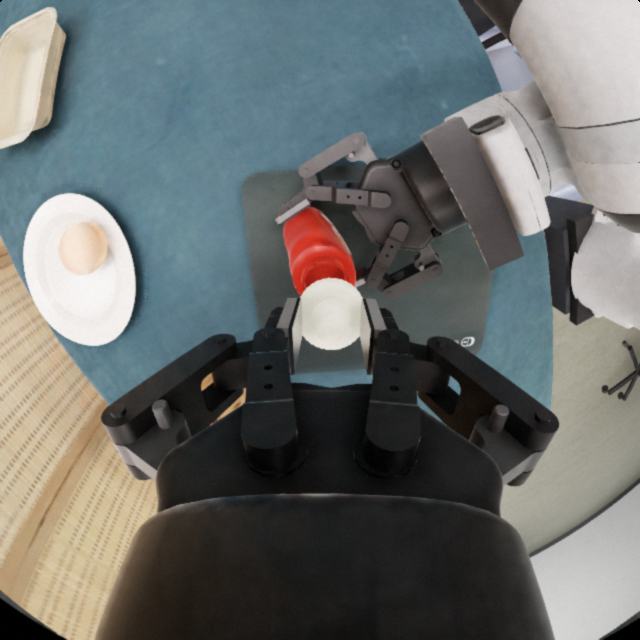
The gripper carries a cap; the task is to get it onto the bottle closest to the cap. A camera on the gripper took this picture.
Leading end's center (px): [331, 311]
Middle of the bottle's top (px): [325, 283]
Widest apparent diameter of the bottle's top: 49 px
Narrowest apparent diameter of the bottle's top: 45 px
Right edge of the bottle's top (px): [349, 279]
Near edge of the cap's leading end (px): [325, 278]
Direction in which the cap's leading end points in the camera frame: [0.04, -0.22, 0.98]
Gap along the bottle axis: 21.9 mm
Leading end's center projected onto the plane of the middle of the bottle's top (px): [328, 297]
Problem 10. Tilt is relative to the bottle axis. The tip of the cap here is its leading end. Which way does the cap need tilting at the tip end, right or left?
Left
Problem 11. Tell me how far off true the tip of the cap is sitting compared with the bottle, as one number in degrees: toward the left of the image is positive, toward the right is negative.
-2°
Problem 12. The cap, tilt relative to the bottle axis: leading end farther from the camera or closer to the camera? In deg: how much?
Farther, 14°
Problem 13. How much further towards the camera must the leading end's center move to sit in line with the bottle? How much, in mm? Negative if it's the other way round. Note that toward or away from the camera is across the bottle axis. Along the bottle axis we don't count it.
9.4
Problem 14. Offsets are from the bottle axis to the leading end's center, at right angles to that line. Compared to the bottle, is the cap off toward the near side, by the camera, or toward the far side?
Toward the far side, 9.4 mm.
